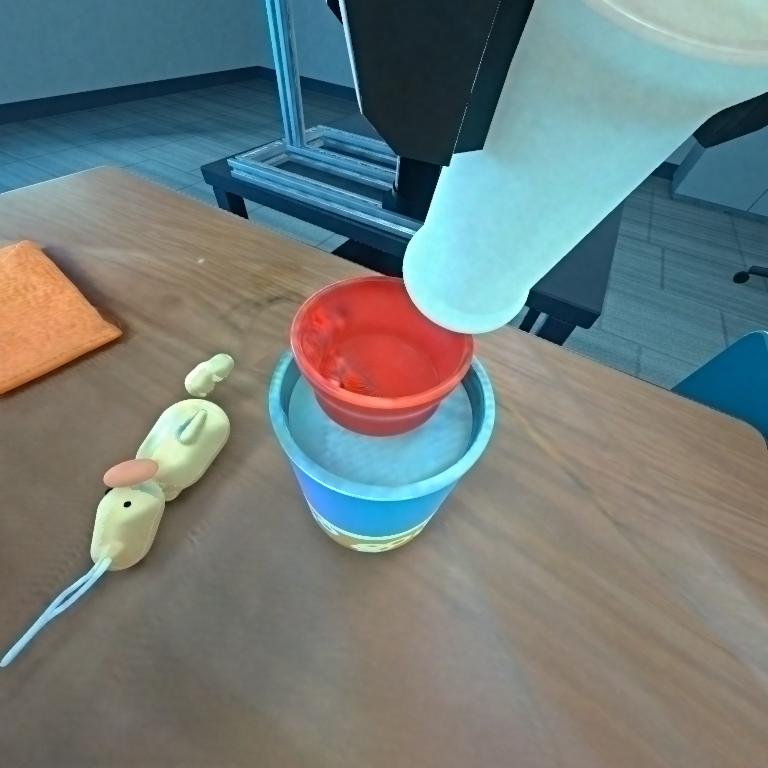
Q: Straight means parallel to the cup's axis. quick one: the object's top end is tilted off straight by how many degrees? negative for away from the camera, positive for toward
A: +23°
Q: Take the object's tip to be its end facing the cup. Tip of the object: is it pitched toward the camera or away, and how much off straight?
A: Away, 23°
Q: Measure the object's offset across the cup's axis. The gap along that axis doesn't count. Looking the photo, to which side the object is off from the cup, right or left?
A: Right
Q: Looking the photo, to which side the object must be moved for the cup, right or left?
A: Left
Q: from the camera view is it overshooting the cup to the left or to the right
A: to the right
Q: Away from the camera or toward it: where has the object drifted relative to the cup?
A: Away from it
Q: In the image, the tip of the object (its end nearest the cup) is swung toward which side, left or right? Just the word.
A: left
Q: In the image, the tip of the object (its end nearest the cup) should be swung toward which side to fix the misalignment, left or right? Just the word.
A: right
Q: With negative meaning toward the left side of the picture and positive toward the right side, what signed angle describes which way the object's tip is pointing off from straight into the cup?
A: -7°
